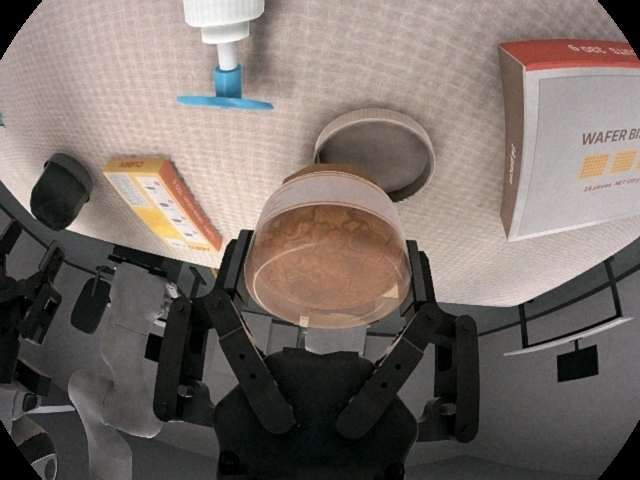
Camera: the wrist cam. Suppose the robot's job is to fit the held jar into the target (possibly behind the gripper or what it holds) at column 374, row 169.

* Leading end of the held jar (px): (330, 214)
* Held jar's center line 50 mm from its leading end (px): (327, 276)
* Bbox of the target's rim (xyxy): [317, 121, 431, 205]
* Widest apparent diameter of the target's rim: 114 px
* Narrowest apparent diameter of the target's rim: 83 px
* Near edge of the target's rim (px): (379, 121)
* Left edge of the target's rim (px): (316, 167)
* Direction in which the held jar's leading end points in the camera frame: [0.06, -0.70, 0.71]
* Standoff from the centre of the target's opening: 28.3 mm
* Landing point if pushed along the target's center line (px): (333, 182)
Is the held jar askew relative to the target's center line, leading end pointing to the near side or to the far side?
Far side
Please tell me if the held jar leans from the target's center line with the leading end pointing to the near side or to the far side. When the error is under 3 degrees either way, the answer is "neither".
Far side
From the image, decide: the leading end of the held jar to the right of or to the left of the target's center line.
Left
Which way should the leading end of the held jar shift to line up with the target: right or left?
Right
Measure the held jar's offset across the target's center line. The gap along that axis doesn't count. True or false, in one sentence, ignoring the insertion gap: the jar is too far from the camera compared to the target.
True, it is too far from the camera.
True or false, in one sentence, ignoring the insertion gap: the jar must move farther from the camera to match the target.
False, it must not move farther from the camera.
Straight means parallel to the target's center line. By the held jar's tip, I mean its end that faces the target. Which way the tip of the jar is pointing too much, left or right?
It points too much to the left.
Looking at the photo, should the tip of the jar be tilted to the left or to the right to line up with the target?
To the right.
